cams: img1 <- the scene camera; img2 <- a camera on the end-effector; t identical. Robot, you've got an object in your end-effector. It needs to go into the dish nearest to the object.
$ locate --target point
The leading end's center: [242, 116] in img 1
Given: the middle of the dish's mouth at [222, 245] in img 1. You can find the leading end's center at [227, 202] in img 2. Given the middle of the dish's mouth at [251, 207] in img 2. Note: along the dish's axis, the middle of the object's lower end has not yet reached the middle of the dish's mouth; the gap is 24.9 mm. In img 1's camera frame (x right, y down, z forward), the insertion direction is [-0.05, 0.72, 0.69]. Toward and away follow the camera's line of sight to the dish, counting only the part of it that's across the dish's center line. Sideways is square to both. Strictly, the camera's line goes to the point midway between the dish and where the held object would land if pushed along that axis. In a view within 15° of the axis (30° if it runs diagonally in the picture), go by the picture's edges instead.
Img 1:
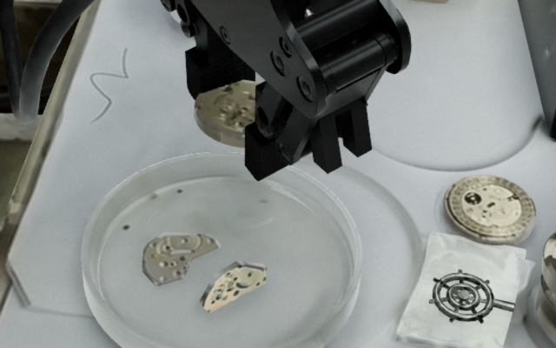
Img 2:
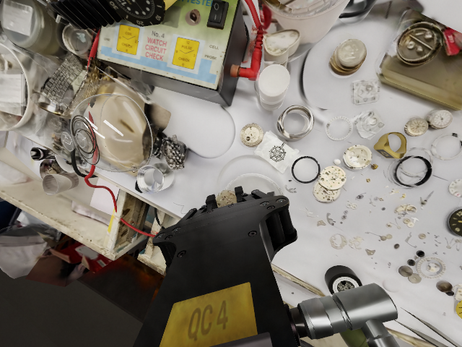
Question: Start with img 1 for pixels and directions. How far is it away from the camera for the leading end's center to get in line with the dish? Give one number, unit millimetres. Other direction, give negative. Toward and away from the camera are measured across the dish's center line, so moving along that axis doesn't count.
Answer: -25
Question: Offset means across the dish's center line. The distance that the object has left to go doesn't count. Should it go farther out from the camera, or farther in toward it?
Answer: Farther in toward the camera, 25 mm.
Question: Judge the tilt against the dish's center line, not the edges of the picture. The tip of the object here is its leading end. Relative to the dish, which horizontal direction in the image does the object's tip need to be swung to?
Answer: Right
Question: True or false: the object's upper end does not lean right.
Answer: false
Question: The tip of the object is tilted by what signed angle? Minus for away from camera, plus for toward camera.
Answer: +3°
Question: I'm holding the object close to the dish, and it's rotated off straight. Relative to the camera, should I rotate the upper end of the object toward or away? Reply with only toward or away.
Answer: toward
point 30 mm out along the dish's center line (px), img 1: [224, 165]
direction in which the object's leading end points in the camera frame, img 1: [-0.13, 0.75, 0.65]
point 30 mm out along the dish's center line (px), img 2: [249, 216]
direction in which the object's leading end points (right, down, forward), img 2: [0.23, -0.02, 0.97]
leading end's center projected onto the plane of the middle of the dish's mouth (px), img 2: [232, 196]
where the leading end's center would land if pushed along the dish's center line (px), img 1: [240, 182]
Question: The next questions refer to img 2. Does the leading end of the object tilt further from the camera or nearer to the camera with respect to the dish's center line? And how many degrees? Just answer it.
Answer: 4 degrees further
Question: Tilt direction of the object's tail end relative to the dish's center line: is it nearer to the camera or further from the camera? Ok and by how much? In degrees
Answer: 4 degrees nearer
